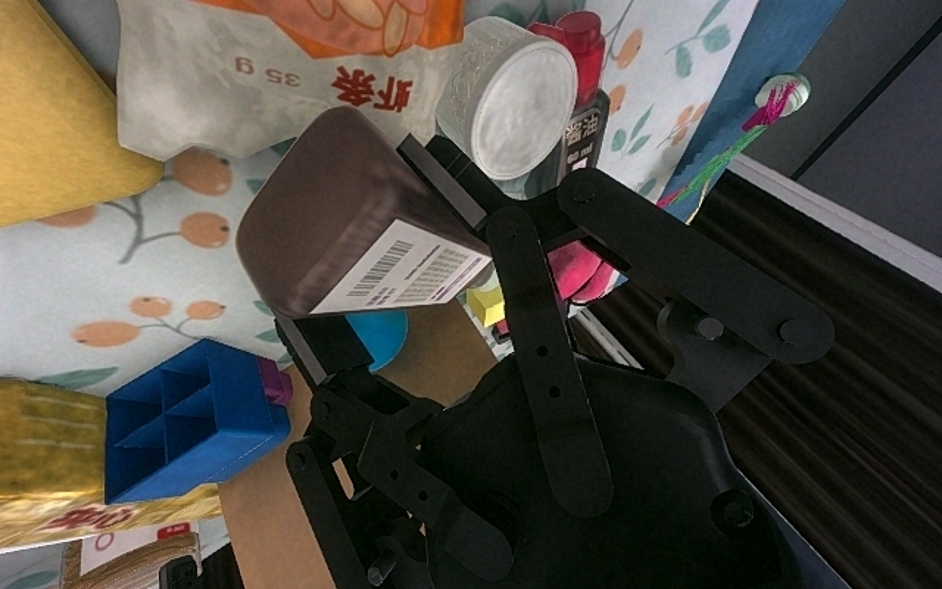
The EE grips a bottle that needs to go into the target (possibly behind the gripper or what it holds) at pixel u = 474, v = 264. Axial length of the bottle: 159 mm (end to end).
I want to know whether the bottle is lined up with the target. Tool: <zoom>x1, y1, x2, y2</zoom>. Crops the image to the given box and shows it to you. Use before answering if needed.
<zoom>300, 110, 590, 400</zoom>
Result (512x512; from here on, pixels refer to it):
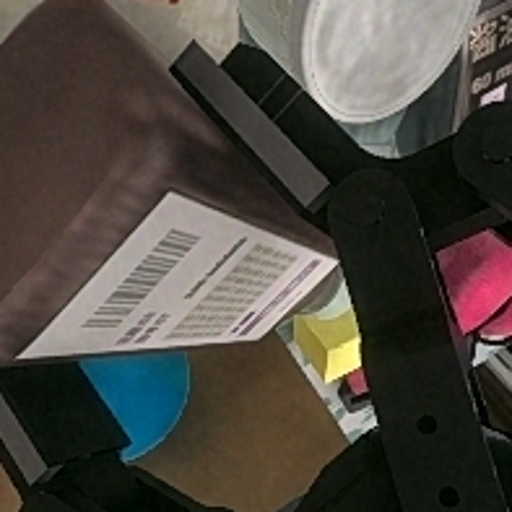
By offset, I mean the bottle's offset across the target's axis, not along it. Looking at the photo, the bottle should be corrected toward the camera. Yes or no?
No
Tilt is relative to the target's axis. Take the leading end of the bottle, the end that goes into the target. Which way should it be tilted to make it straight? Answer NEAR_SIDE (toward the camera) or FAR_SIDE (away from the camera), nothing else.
NEAR_SIDE
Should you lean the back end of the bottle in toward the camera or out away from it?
away
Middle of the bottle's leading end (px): (302, 270)
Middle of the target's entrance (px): (308, 272)
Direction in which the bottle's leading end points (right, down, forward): [0.31, 0.01, 0.95]
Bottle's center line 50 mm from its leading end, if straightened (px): (221, 244)
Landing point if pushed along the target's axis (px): (314, 273)
